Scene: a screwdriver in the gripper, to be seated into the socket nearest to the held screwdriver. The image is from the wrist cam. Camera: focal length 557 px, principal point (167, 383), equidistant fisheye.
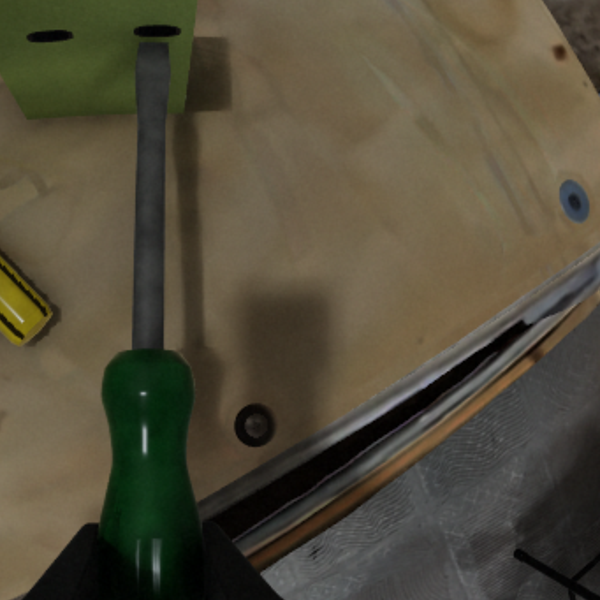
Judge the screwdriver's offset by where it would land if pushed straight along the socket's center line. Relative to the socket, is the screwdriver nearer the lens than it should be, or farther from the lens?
Farther
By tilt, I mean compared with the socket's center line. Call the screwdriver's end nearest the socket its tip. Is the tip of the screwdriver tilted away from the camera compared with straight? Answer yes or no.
yes
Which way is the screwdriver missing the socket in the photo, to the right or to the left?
It's missing it to the left.
